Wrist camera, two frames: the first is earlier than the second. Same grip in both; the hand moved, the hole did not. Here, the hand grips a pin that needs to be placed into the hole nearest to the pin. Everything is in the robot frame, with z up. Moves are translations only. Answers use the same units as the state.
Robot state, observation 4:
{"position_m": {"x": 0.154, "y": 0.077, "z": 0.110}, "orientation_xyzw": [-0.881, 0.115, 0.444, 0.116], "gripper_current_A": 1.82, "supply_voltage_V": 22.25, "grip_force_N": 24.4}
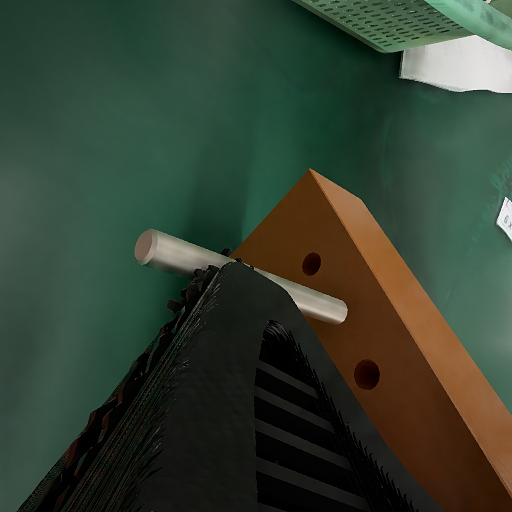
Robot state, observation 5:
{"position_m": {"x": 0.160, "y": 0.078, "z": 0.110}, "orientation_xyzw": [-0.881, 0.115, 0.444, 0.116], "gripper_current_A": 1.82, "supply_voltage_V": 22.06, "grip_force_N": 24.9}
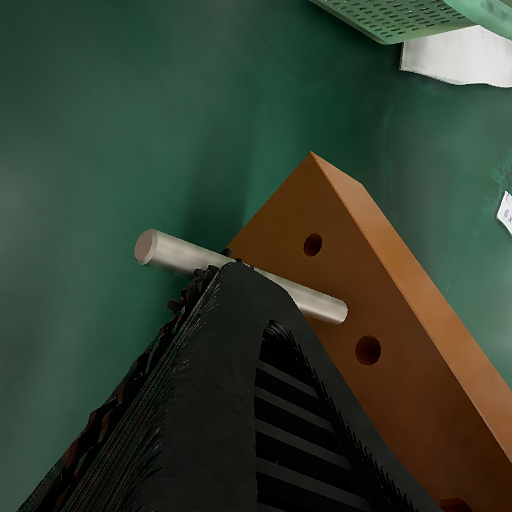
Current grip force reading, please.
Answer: 24.9 N
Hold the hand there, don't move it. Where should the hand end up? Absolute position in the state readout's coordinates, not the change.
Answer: {"x": 0.160, "y": 0.078, "z": 0.110}
